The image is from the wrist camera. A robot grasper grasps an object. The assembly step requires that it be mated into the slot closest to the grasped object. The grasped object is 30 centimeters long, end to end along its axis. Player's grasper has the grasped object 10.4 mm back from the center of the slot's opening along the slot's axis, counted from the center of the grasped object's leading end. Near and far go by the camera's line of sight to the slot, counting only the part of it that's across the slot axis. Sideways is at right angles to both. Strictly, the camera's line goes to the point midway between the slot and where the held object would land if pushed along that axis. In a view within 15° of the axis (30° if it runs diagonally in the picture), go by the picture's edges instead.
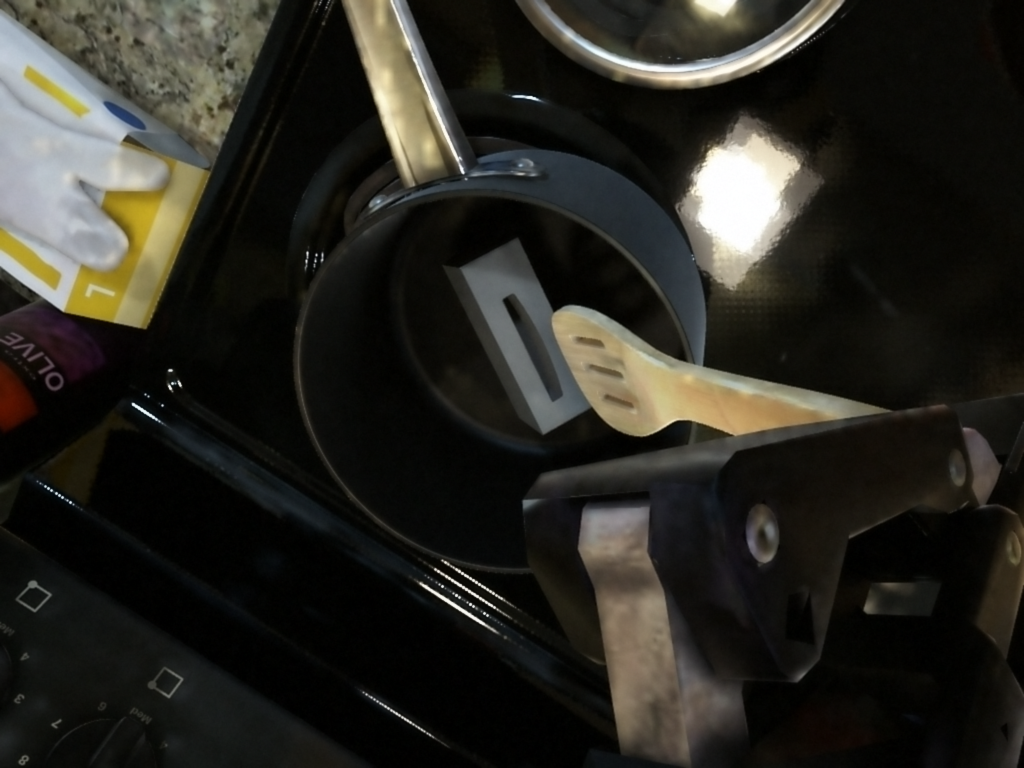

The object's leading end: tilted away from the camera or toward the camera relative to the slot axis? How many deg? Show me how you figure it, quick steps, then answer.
If it were straight, the object would be seen about 20° from end-on
It's seen about 19° from end-on
Its rear end leans 20 - 19 = 1° toward the camera, so its leading end points away from the camera
=> 1 deg away

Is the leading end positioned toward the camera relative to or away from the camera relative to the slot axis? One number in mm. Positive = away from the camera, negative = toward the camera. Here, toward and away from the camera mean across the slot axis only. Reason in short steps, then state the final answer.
Leading end at (570, 358), slot at (535, 347)
Gap along the axis ≈ 10.4 mm
Pushed straight in, it lands at (563, 356)
Its miss has a component of 29.5 px away from the camera
Scale that way ≈ 2.04 px/mm
Offset = 29.5 / 2.04 = 14.5 mm
=> +14.5

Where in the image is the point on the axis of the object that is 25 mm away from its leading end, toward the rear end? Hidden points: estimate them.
(588, 364)

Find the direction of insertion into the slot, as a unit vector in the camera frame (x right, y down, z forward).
[-0.26, -0.15, 0.95]

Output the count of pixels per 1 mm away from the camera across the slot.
2.1

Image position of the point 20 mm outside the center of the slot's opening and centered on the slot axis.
(548, 352)

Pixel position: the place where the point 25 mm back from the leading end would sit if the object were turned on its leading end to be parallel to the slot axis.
(589, 366)
